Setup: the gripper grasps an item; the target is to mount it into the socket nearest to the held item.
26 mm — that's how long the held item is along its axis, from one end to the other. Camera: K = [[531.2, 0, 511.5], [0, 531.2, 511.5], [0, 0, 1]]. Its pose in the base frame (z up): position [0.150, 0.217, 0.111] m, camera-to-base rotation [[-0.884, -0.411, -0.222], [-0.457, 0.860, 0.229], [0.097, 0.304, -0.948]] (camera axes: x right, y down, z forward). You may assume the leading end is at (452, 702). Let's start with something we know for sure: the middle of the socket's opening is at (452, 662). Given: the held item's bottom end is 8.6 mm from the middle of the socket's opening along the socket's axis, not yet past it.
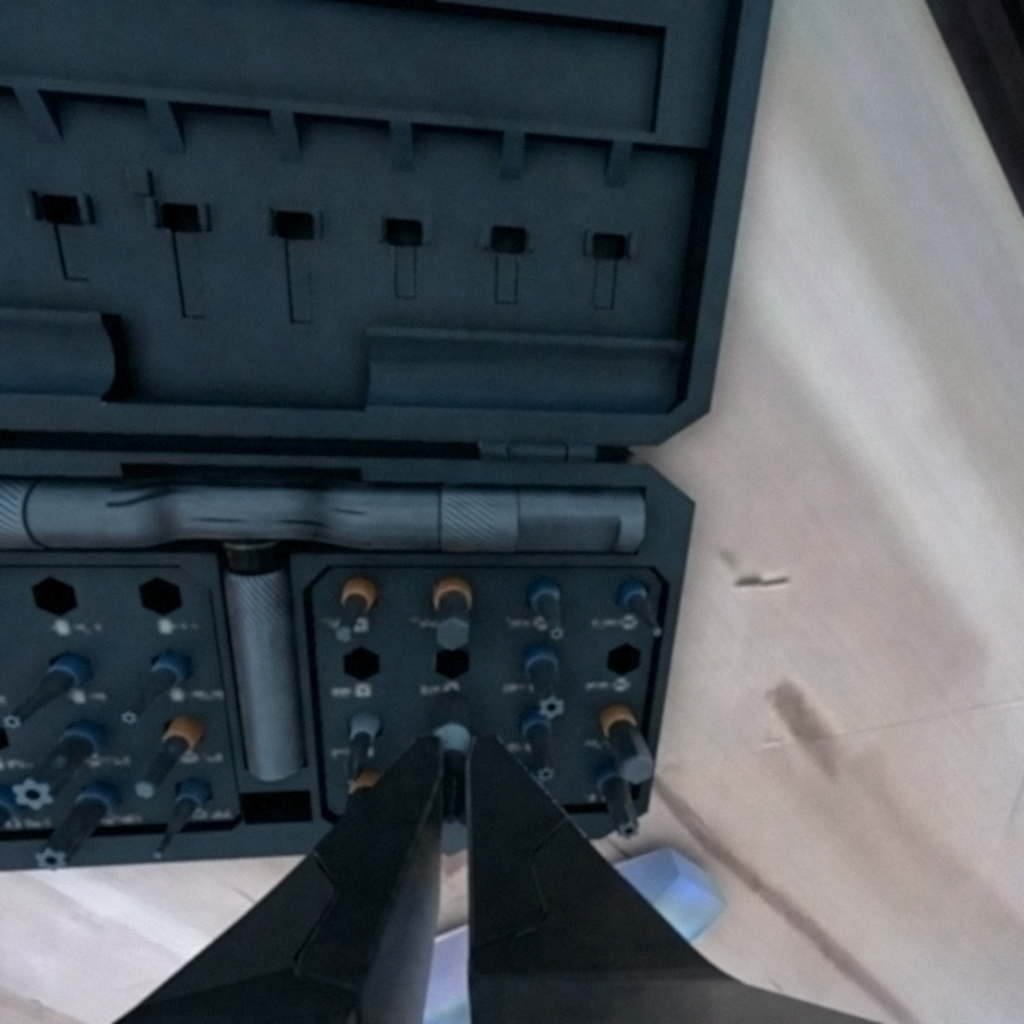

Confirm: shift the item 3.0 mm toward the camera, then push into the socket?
Yes. It's already straight, so go ahead.
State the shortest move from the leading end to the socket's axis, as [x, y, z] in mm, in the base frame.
[1.3, -2.7, 0.0]
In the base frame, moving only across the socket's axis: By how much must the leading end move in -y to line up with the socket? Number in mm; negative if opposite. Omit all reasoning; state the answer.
2.7
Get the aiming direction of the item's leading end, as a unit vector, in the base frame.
[0.01, -0.01, -1.00]
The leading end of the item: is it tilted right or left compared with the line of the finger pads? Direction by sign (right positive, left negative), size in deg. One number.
-1
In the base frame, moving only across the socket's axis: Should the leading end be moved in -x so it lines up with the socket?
no
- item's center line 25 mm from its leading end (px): (451, 815)
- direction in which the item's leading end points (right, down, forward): [-0.10, -0.32, 0.94]
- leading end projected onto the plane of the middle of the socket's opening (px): (452, 675)
